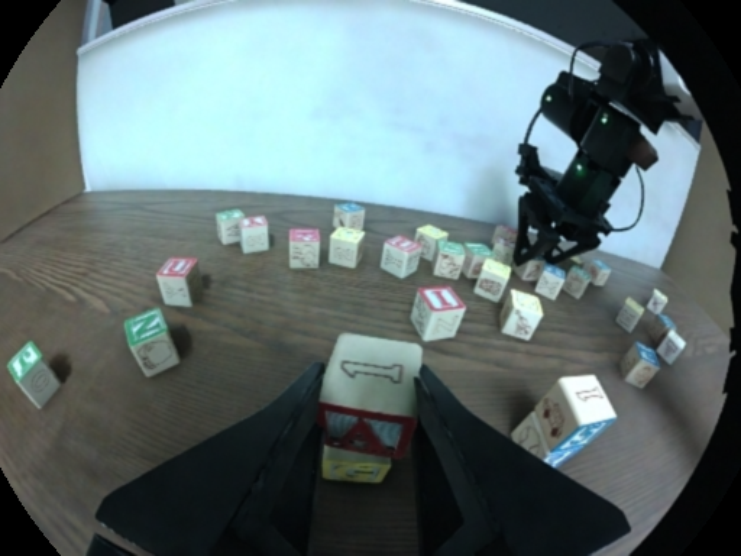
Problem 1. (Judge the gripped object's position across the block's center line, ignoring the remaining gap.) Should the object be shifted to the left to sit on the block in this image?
Yes

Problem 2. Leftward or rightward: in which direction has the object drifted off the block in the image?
Rightward

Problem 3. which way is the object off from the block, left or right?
right

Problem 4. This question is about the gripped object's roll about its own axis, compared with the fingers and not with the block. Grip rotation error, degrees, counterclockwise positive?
-9°

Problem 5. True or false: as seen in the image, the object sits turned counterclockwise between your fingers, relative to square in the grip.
False

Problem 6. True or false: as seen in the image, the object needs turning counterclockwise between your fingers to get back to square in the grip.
True

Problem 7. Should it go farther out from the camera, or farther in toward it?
Farther out from the camera, 4.9 mm.

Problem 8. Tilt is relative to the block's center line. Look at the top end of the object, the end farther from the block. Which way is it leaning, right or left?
Left

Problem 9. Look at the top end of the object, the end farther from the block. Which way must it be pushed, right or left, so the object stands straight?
Right

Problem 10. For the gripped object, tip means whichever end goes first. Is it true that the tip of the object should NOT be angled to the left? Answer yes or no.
no

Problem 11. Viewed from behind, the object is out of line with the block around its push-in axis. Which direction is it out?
Clockwise

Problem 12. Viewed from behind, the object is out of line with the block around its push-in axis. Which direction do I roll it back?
Counterclockwise
